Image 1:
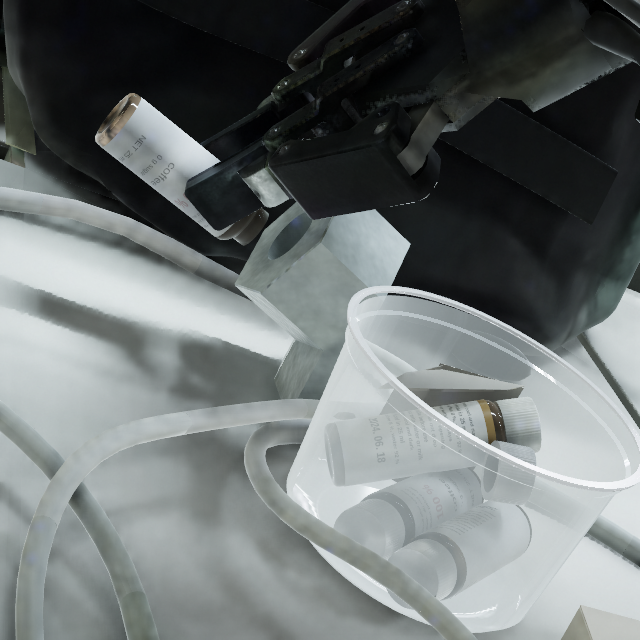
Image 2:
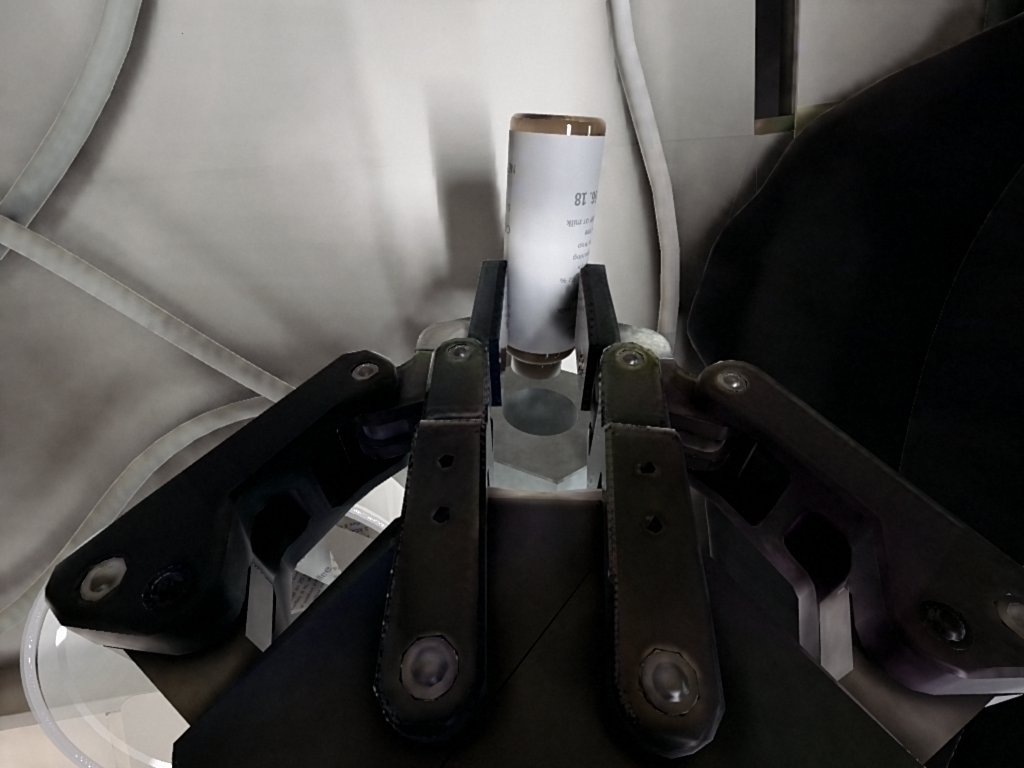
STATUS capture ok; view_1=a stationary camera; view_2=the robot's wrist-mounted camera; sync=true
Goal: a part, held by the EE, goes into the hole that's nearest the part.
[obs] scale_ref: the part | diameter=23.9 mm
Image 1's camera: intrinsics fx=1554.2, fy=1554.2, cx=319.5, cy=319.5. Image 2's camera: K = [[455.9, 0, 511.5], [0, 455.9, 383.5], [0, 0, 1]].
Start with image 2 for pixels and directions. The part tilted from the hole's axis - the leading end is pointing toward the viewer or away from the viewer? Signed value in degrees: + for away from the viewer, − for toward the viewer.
-4.3
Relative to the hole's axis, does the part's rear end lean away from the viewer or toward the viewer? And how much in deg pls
4.3 degrees away
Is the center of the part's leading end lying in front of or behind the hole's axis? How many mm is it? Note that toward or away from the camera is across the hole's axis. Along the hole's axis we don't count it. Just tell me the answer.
7.1 mm behind
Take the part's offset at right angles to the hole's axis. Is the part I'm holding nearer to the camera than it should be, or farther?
It's farther than it should be.
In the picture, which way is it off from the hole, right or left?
left
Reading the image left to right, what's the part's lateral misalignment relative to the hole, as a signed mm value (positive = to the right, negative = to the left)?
-2.8 mm
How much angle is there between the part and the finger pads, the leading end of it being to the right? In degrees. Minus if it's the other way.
-2.8
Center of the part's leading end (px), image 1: x=255, y=229
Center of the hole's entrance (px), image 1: x=290, y=235
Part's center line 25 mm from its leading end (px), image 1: x=205, y=189
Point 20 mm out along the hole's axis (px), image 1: x=254, y=201
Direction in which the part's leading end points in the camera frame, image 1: [0.74, 0.59, 0.33]
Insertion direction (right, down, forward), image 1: [0.69, 0.63, 0.36]
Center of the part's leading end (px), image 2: x=536, y=367
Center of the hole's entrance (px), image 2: x=540, y=410
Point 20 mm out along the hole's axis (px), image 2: x=546, y=357
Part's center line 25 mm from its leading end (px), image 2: x=542, y=292
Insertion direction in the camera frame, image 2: [-0.06, 0.82, 0.57]
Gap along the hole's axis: 11.8 mm
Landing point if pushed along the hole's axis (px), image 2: x=533, y=396
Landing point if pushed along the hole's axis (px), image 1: x=276, y=248
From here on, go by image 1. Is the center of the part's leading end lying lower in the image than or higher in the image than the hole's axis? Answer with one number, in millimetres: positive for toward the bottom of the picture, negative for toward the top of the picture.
+7.5
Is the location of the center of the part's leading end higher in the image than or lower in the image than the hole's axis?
Lower
